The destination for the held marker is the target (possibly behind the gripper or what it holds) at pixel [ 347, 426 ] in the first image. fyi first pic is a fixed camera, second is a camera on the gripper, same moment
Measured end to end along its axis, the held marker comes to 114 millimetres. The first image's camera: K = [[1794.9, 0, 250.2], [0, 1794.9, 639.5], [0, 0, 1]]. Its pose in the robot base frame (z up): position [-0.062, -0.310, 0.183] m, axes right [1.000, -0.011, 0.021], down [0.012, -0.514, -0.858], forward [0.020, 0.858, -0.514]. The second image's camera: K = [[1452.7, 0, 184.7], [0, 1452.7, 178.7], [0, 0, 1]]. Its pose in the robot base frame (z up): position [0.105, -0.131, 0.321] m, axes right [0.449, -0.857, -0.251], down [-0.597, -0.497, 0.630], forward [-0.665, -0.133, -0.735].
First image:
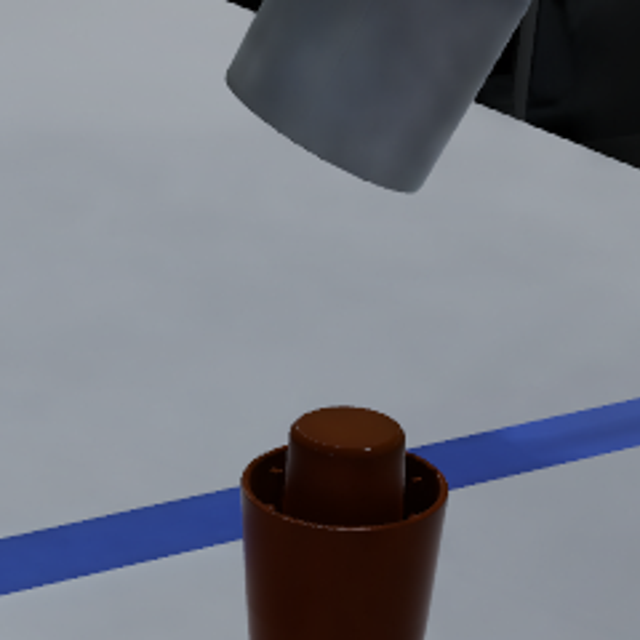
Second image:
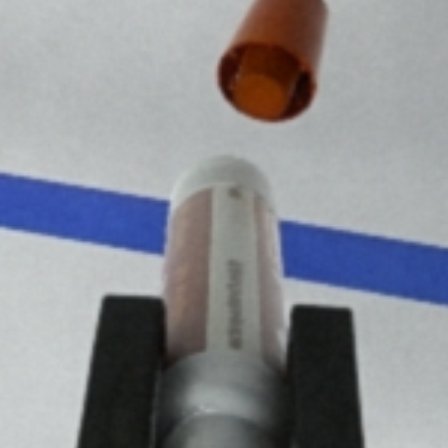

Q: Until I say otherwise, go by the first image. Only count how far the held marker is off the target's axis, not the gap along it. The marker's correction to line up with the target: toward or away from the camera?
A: Away
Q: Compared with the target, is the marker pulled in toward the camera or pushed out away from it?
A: Pulled in
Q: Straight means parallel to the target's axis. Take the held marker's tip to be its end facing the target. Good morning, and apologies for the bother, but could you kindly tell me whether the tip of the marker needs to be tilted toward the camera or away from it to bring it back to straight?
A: Away
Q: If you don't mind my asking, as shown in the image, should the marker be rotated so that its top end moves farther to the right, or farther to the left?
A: Its top end should move 27° farther to the left.
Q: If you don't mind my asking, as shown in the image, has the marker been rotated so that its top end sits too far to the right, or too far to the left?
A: Its top end sits 27° too far to the right.
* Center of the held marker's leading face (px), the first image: [322, 134]
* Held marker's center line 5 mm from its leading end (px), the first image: [354, 76]
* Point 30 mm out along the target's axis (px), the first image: [366, 68]
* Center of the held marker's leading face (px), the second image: [223, 206]
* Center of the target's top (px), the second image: [259, 99]
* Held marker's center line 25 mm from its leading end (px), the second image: [222, 256]
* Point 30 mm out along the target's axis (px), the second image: [219, 209]
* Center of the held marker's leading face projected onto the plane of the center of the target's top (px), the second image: [256, 114]
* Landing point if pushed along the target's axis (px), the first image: [310, 431]
